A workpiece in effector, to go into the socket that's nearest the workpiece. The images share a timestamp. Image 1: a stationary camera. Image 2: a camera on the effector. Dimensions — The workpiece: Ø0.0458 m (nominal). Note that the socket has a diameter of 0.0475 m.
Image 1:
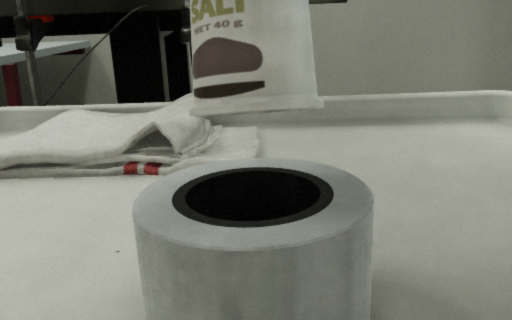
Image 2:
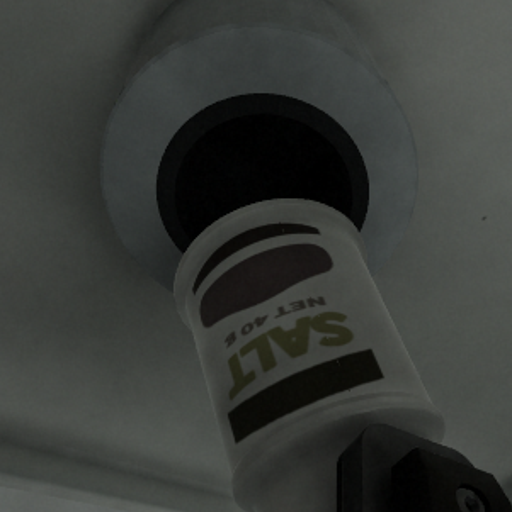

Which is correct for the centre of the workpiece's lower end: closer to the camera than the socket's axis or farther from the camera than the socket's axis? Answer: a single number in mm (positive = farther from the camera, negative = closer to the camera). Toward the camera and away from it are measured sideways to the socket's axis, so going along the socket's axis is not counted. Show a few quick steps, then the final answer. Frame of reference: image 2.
Image 2: leading end at (273, 281), socket at (265, 205)
Image 1: leading end at (256, 112), socket at (252, 192)
Let g be the gap along the axis, d the offset away from image 2's camera, and s the offset to the right in image 2
s ≈ 0.6 mm
In image 2 it looks 17.1 mm out along the axis: 0.5 g + 0.87 d = 17.1
In image 1 it looks 27.2 mm out along the axis: 0.93 g + 0.21 d + 0.3 s = 27.2
Solving: g = 28.3 mm, d = 3.4 mm
=> 3.4
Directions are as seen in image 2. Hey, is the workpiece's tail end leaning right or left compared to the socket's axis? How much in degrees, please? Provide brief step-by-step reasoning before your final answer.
Leading end at (273, 281)
30 mm back along its center line: (310, 382)
If it were straight, that would be at (280, 377)
The difference has a component of 30.5 px right
At about 5.03 px/mm, that's 30.5 / 5.03 = 6.1 mm
Its tail end leans asin(6.1 / 30) = 12° that way, so its leading end points left
=> 12° right
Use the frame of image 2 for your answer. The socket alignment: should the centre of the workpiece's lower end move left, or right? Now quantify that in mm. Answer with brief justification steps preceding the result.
Leading end at (273, 281), socket at (265, 205)
Gap along the axis ≈ 28.3 mm
Pushed straight in, it lands at (268, 216)
Its miss has a component of 2.2 px right
Scale that way ≈ 3.67 px/mm
Offset = 2.2 / 3.67 = 0.6 mm
=> 0.6 mm left
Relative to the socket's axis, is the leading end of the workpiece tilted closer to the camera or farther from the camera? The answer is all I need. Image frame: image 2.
closer
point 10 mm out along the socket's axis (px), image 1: (251, 166)
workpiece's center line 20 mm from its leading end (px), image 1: (252, 53)
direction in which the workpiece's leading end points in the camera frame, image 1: [0.07, 0.99, 0.08]
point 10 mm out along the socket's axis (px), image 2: (266, 226)
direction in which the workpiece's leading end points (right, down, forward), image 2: [-0.30, -0.77, 0.56]
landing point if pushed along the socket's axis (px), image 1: (259, 190)
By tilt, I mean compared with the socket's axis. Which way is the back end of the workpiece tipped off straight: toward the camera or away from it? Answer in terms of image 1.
The back end is tipped away from the camera.
